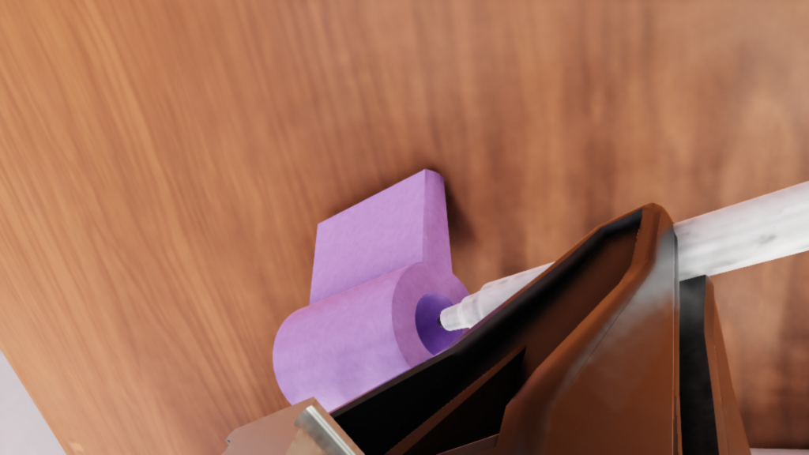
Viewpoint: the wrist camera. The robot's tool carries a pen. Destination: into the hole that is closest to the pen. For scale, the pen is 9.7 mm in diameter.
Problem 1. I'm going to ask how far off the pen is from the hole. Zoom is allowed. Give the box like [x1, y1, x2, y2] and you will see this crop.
[330, 250, 510, 430]
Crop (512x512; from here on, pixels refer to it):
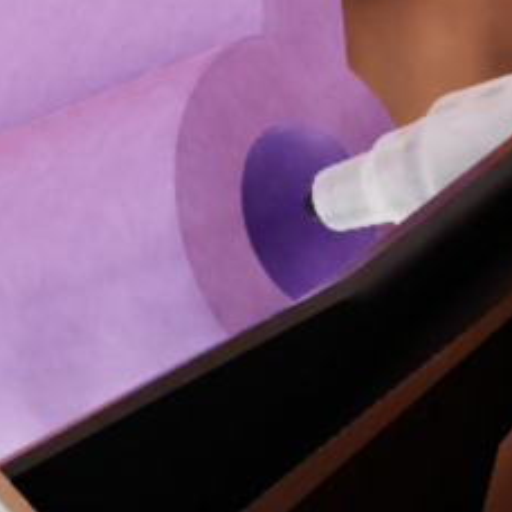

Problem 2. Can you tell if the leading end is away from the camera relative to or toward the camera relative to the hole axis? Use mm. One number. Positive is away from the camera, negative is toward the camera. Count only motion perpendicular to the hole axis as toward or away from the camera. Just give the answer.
-5.1

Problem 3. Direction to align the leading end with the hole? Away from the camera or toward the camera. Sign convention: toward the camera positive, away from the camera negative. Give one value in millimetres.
-5.1
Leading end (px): (309, 206)
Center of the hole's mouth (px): (310, 214)
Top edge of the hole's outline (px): (281, 121)
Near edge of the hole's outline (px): (247, 234)
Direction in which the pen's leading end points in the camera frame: [-0.69, 0.29, 0.66]
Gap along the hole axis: 4.7 mm
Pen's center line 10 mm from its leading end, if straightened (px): (409, 175)
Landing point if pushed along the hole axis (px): (266, 220)
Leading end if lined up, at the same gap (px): (354, 200)
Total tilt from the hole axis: 1 degree
